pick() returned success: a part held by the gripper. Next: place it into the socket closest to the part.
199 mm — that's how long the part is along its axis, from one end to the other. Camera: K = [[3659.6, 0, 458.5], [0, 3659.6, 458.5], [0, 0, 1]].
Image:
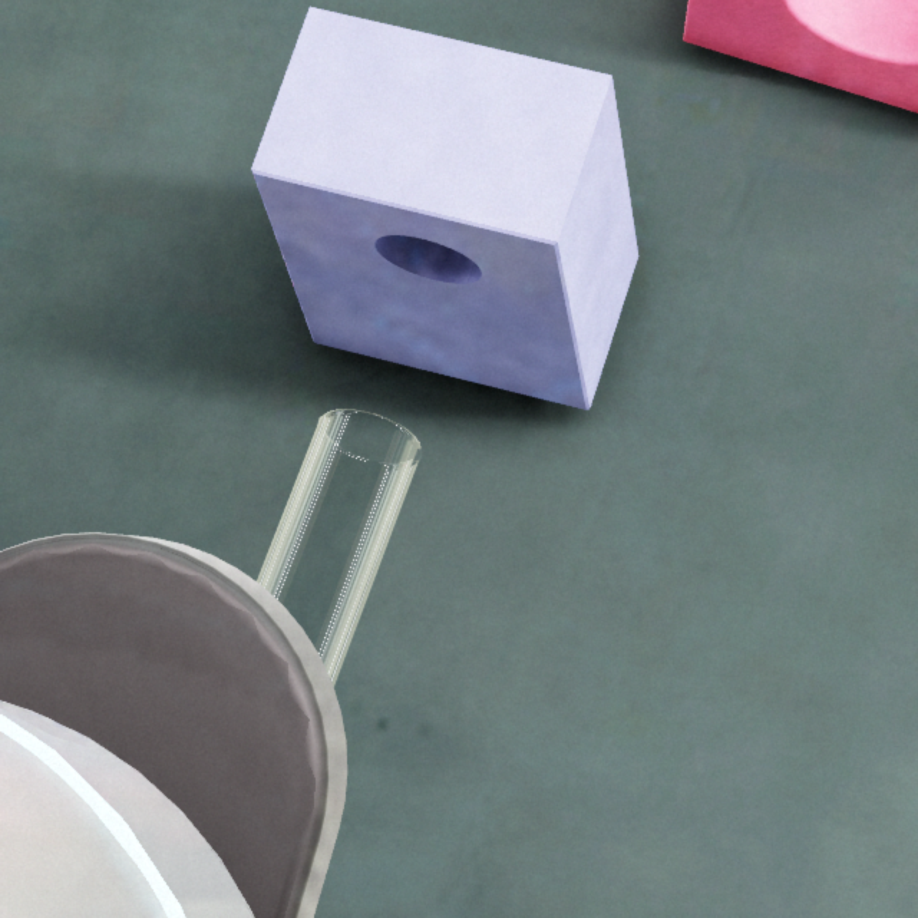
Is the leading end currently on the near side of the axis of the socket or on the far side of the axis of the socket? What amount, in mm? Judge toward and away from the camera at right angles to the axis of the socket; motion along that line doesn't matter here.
Far side, 2.6 mm
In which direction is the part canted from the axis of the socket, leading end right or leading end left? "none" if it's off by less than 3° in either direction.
none
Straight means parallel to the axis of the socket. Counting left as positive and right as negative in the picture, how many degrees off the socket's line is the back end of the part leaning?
2°
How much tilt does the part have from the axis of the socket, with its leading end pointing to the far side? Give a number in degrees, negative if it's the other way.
13
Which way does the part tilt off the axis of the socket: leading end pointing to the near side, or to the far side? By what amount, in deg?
Far side, 13°
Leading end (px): (370, 435)
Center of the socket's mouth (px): (428, 259)
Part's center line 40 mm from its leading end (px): (303, 610)
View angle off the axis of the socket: 68°
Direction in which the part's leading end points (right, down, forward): [0.29, -0.80, 0.52]
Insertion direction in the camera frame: [0.30, -0.90, 0.32]
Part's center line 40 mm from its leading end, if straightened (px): (304, 630)
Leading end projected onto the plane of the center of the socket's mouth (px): (428, 265)
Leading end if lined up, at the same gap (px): (370, 431)
